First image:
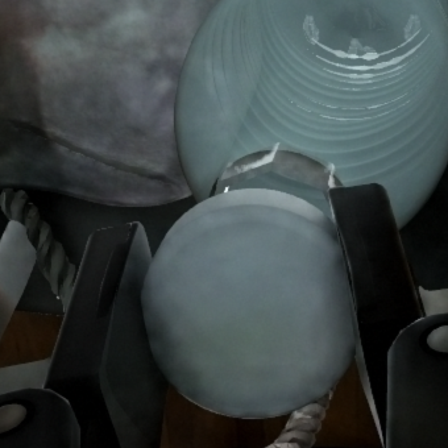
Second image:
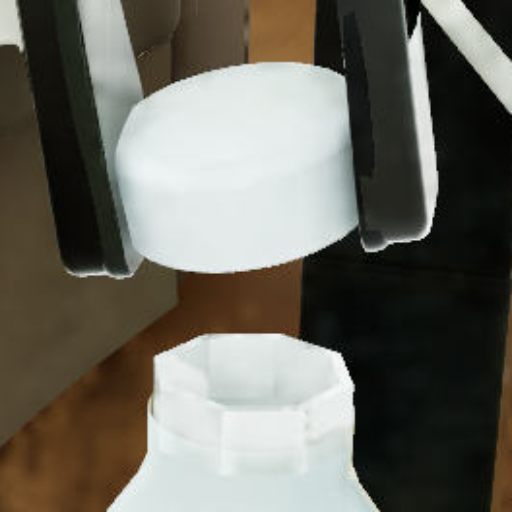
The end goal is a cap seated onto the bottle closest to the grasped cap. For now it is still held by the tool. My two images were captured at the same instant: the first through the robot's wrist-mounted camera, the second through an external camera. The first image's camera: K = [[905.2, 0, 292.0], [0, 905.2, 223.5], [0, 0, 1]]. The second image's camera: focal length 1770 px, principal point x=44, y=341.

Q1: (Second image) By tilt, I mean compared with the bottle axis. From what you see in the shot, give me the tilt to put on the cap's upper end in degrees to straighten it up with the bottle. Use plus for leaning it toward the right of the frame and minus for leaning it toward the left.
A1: 11°

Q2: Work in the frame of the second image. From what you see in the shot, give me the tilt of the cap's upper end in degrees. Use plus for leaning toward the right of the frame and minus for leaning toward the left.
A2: -11°

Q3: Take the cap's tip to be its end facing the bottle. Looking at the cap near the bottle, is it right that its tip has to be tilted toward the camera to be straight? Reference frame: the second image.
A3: Yes

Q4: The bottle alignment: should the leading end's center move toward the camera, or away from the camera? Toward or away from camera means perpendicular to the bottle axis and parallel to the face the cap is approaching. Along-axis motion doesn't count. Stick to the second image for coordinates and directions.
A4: away
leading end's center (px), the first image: x=255, y=289
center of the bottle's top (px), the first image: x=275, y=232
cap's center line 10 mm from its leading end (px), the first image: x=252, y=313
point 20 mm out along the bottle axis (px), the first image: x=255, y=295
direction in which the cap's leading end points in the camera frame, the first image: [0.00, -0.24, 0.97]
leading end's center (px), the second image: x=250, y=207
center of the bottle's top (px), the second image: x=251, y=369
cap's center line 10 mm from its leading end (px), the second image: x=236, y=130
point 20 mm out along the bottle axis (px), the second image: x=256, y=212
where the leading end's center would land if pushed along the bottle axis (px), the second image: x=245, y=374
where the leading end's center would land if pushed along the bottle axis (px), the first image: x=276, y=223

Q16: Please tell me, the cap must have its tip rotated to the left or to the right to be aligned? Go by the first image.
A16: To the right.

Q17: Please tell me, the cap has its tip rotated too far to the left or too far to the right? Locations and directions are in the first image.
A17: Too far to the left.
